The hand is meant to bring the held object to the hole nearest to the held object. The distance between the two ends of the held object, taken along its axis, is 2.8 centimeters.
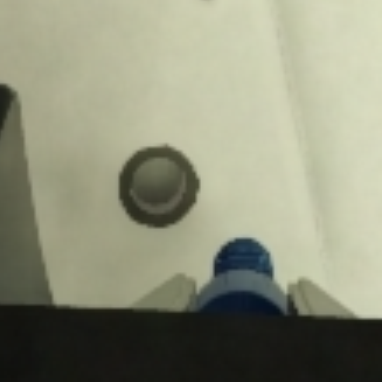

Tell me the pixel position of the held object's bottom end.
(243, 267)
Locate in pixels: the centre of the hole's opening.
(158, 186)
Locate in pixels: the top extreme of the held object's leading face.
(243, 235)
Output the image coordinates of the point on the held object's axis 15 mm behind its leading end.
(241, 307)
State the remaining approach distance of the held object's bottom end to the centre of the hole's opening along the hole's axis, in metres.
Unclear from nearly end-on: probably 0.0140 to 0.0360 m. A side view would help.
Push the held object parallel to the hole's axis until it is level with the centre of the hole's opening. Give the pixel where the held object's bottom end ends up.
(223, 226)
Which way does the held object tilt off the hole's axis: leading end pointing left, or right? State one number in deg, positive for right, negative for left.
7
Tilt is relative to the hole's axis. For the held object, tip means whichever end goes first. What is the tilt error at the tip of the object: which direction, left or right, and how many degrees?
Right, 7°
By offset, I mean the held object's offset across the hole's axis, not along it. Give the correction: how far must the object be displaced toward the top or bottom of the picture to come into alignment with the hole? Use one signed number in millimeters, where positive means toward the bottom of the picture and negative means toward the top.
-6.3 mm
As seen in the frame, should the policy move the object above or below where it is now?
Above
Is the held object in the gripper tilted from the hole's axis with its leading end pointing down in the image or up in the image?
up
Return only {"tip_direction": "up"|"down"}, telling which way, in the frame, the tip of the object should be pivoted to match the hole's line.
{"tip_direction": "down"}
